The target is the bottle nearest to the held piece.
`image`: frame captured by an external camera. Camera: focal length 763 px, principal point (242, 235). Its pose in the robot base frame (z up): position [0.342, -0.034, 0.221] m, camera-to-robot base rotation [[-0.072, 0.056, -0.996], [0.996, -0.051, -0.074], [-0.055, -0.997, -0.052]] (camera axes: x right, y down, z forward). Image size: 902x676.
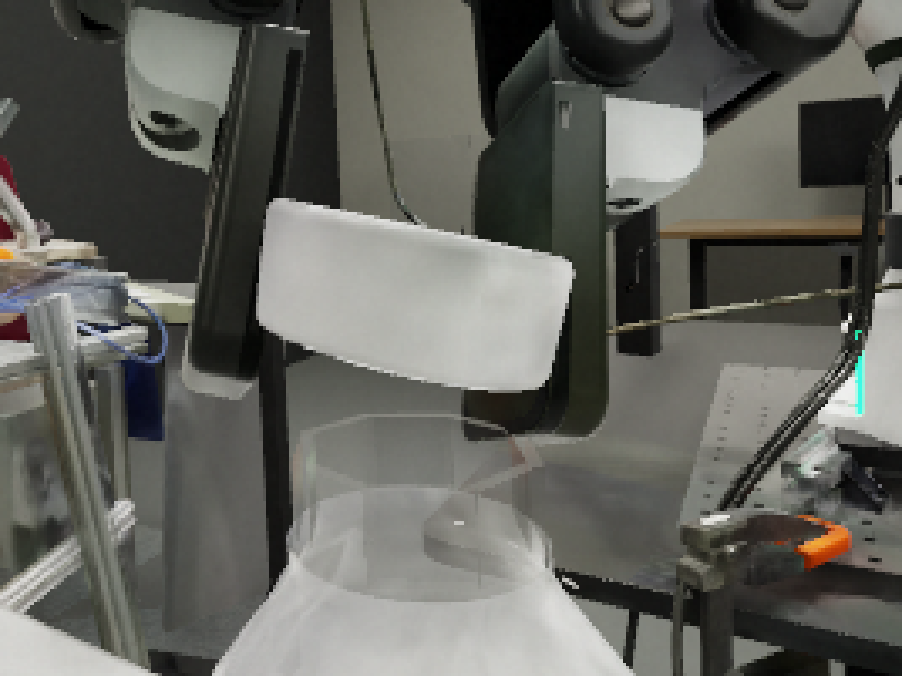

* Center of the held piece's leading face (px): (389, 345)
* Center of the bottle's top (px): (410, 446)
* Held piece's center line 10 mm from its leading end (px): (411, 246)
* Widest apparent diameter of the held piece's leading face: 311 px
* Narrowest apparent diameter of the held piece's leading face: 51 px
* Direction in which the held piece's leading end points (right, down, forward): [-0.20, 0.98, 0.07]
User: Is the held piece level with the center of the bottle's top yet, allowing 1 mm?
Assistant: No
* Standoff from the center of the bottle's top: 9.8 mm
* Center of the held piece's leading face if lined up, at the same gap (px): (405, 348)
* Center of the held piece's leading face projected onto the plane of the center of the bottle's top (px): (394, 441)
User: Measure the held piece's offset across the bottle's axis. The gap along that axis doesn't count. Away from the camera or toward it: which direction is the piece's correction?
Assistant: Toward the camera.
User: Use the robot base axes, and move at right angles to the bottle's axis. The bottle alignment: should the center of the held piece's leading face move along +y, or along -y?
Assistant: +y
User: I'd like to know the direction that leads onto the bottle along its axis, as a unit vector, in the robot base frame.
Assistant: [0.00, 0.00, -1.00]
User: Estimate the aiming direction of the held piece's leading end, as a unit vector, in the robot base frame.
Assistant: [0.00, -0.26, -0.97]
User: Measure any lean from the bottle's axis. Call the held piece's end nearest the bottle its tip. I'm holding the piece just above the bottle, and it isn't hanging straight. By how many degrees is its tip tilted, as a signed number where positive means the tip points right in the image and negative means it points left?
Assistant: -15°
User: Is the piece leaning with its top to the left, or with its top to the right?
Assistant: Top to the right
